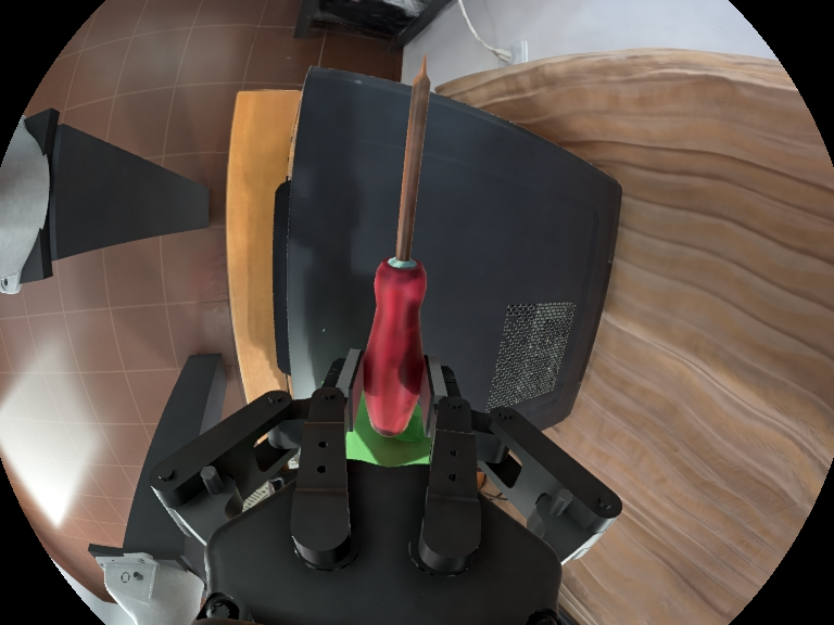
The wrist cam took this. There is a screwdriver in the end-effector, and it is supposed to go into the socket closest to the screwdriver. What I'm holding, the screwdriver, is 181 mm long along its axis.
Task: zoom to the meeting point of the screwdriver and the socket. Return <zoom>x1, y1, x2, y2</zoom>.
<zoom>290, 240, 510, 460</zoom>
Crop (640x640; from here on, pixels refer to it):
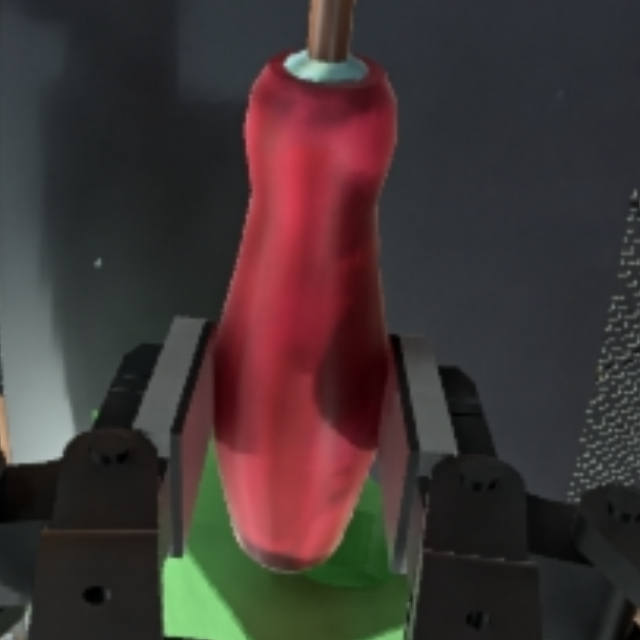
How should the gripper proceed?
Tilt the screwdriver's back end 14° farther from the camera, pivoting on its leading end. Move the screwdriver 11.8 mm right and 8.5 mm farther from the camera. Then slide it straight in.
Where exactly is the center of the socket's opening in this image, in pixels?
(345, 545)
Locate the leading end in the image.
(287, 543)
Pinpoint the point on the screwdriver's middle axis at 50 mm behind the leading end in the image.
(301, 350)
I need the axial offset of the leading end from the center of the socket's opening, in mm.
4.8 mm
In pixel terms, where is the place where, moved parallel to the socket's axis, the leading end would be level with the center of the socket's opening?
(285, 562)
